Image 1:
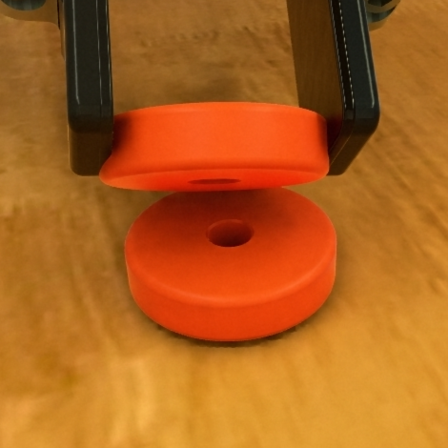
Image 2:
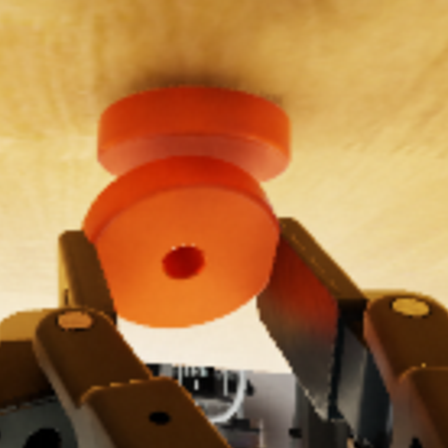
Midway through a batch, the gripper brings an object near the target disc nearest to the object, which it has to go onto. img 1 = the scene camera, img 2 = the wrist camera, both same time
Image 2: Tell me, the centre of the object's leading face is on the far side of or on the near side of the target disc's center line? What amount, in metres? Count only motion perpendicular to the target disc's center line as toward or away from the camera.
far side, 0.002 m

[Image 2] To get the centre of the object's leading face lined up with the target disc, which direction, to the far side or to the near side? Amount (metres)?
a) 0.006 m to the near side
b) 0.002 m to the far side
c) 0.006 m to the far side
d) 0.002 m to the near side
d

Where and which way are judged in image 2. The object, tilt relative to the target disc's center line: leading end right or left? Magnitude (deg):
left, 12°

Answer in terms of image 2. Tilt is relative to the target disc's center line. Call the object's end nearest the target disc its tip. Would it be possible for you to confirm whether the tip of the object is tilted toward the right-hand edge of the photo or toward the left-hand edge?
It is tilted toward the left-hand edge.

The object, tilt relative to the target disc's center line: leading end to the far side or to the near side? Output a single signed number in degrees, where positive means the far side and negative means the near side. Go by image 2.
35

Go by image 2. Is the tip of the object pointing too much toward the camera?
No

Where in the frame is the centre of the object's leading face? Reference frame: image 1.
(214, 181)

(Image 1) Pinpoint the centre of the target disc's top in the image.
(229, 232)

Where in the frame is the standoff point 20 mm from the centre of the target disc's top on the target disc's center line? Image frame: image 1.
(224, 131)

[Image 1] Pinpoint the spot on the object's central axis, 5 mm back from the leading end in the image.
(213, 151)

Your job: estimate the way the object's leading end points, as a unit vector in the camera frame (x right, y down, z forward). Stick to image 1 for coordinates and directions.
[0.03, 1.00, 0.02]

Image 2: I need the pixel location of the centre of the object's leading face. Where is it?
(174, 230)

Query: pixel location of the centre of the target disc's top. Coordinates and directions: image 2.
(191, 166)

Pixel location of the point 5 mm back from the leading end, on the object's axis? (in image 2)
(179, 246)

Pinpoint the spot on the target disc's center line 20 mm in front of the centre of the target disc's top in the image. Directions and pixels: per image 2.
(189, 265)

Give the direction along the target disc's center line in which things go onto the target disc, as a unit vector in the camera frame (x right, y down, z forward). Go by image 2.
[0.08, -0.95, 0.29]

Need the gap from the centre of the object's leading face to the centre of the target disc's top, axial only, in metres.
0.013 m

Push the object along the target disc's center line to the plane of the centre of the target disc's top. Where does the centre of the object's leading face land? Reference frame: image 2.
(176, 169)

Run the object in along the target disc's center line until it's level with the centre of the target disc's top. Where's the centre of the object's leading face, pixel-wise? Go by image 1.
(218, 243)

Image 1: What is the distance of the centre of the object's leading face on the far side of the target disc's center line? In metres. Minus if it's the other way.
-0.003

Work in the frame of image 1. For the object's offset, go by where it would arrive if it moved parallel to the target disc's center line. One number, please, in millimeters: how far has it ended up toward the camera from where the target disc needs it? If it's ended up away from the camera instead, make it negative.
+3 mm
